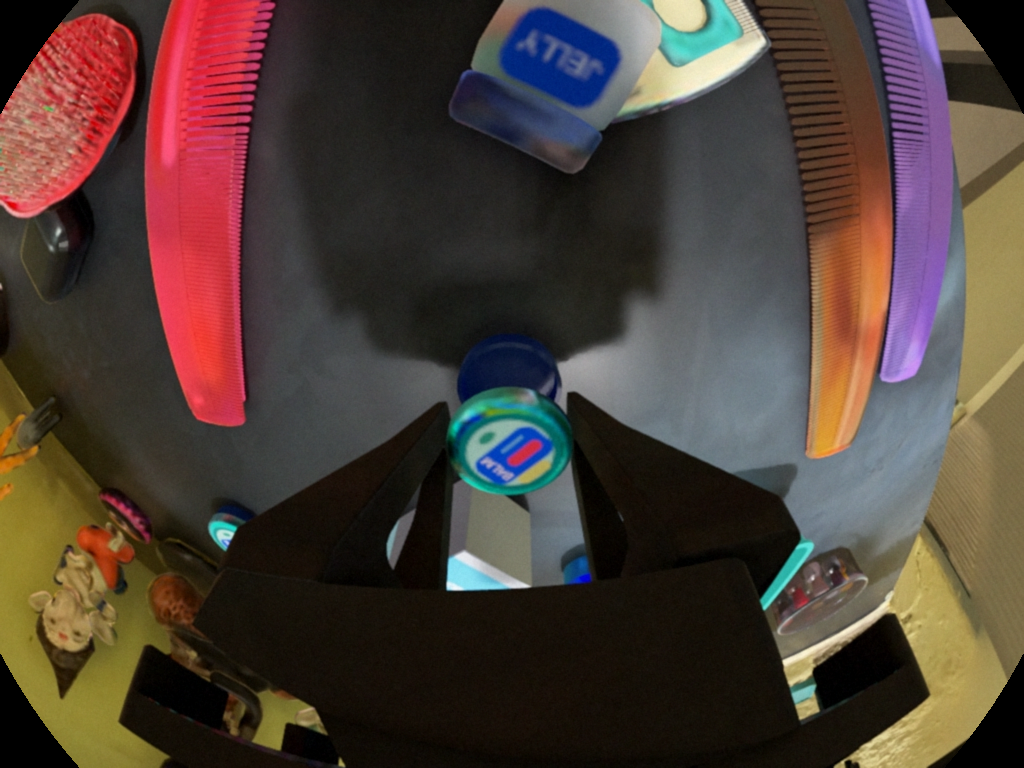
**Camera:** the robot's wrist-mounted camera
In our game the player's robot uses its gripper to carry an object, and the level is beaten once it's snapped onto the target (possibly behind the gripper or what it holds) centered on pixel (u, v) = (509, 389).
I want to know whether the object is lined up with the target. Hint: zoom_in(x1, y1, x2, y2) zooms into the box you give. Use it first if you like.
zoom_in(390, 290, 630, 530)
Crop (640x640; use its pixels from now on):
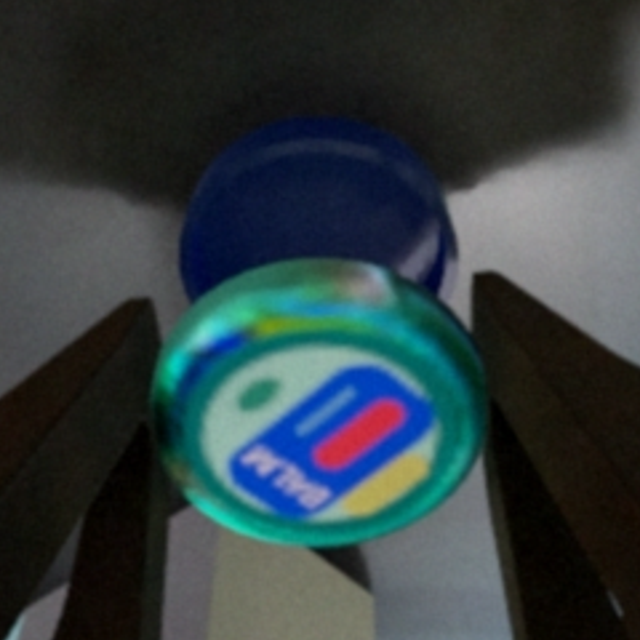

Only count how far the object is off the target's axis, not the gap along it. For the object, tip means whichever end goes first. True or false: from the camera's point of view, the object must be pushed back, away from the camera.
False

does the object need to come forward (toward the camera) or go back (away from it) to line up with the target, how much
forward, 4 mm
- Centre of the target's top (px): (318, 265)
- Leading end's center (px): (319, 398)
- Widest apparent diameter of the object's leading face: 329 px
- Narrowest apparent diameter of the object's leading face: 254 px
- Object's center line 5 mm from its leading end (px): (320, 428)
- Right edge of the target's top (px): (460, 269)
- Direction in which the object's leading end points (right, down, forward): [-0.02, -0.53, 0.85]
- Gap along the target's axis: 20 mm
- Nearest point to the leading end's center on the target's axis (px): (314, 369)
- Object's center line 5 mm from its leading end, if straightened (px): (319, 429)
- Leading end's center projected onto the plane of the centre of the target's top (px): (322, 293)
